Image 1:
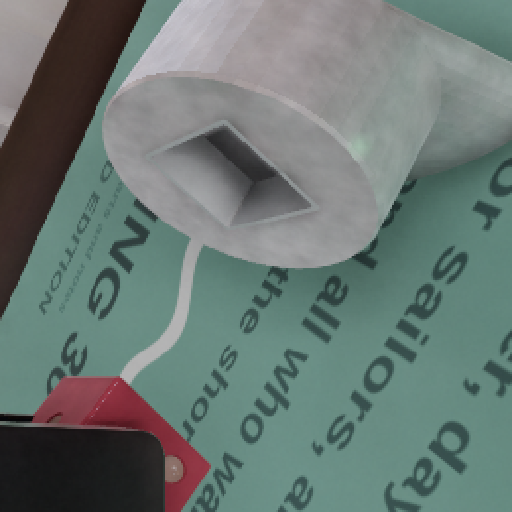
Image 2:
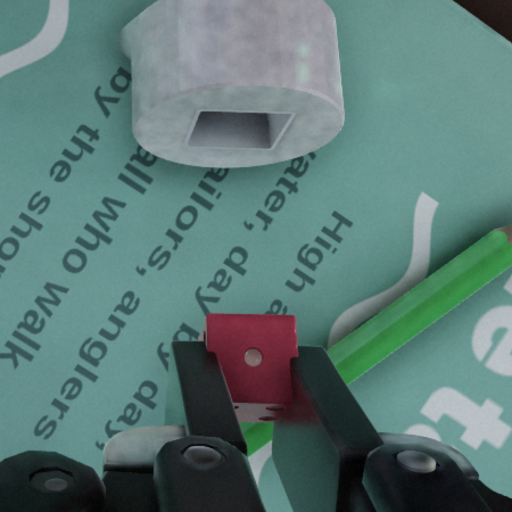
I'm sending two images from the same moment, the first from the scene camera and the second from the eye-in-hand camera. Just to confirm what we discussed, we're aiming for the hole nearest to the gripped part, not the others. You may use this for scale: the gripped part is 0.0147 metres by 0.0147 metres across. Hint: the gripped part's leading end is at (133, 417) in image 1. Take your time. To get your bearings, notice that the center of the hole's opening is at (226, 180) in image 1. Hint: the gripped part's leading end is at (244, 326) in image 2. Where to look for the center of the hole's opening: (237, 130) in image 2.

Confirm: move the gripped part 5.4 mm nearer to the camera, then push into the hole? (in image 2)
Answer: No. Swing the gripped part's tail end 6° further from the camera, pivoting on its leading end. Twist it 3° clockwise, as seen from its tail end. Then make that move, and push it straight in.

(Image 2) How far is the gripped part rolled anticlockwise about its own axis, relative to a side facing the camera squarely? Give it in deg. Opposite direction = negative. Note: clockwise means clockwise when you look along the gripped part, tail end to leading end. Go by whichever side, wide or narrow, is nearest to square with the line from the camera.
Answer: -9
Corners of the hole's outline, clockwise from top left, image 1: (149, 157), (224, 123), (314, 206), (227, 227)
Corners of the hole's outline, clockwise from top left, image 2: (200, 110), (292, 113), (270, 148), (186, 146)
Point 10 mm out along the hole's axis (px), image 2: (239, 183)
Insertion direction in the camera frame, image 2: [0.00, -0.94, 0.34]
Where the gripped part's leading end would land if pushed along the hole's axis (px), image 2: (235, 142)
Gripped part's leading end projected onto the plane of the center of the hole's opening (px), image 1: (258, 204)

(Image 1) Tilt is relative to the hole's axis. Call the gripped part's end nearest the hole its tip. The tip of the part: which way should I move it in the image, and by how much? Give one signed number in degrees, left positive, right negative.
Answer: 5°

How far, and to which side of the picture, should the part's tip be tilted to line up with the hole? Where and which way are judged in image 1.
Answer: 5° to the left
